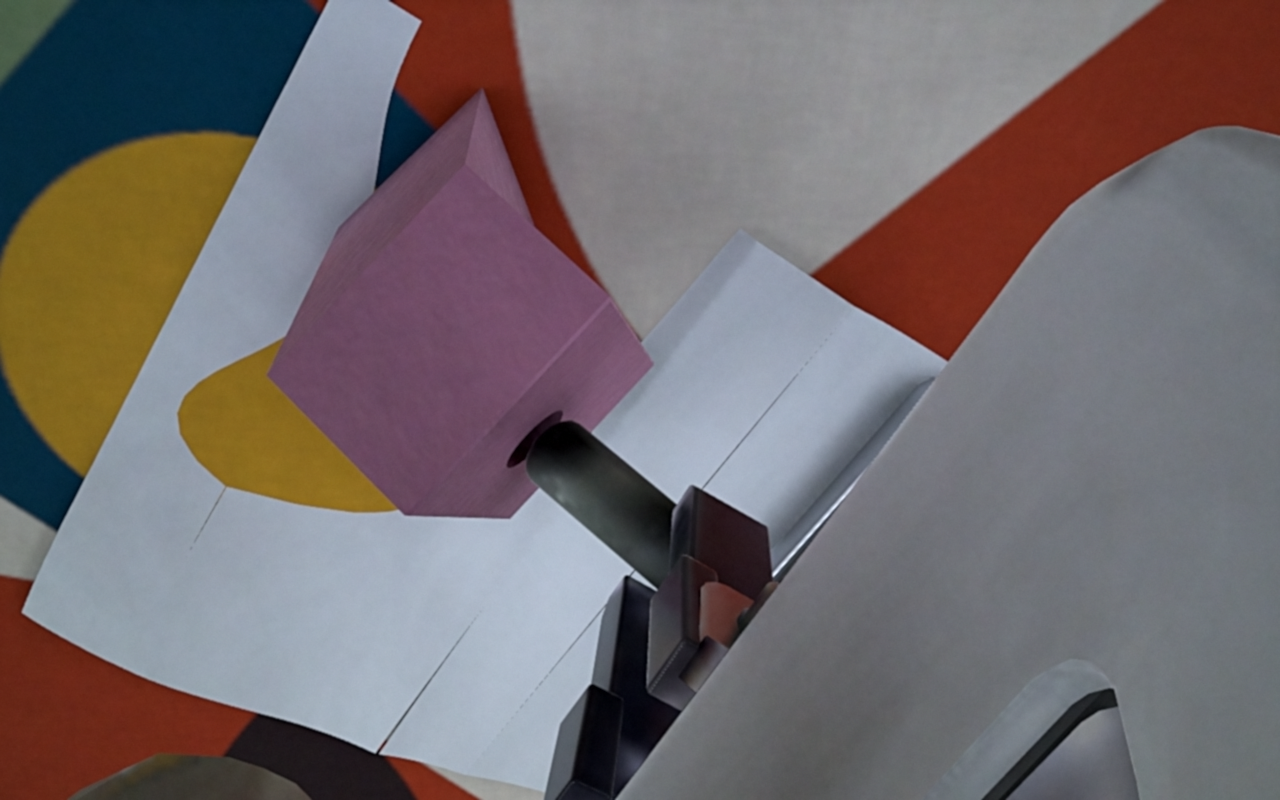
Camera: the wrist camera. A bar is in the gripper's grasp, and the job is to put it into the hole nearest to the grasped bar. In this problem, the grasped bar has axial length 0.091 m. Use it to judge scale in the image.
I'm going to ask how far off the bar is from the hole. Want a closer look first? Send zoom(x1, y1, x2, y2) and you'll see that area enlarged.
zoom(460, 290, 740, 570)
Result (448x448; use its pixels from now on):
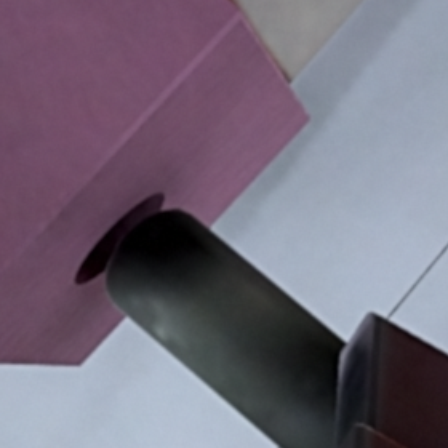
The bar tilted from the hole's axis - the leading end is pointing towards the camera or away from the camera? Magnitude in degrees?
5.9 deg away
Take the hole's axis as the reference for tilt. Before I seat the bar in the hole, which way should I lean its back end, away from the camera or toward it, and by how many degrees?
Away from the camera, by 5.9 degrees.
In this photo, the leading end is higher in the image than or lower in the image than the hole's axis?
Higher
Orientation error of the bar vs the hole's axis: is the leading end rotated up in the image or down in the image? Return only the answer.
Down
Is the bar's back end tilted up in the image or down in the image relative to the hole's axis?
Up
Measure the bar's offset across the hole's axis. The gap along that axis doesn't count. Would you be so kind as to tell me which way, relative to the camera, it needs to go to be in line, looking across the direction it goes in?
Away from the camera
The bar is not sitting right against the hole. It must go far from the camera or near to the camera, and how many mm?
Far from the camera, by 1.7 mm.
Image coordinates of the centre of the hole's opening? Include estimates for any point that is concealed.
(120, 238)
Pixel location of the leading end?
(127, 238)
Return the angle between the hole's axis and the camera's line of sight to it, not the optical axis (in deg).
77.3
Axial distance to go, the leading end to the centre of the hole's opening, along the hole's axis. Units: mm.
1.0 mm
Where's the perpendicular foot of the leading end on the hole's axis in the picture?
(125, 244)
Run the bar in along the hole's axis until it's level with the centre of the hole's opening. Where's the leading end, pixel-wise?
(122, 232)
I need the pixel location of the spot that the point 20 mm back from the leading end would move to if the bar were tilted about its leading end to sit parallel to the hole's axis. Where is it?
(238, 344)
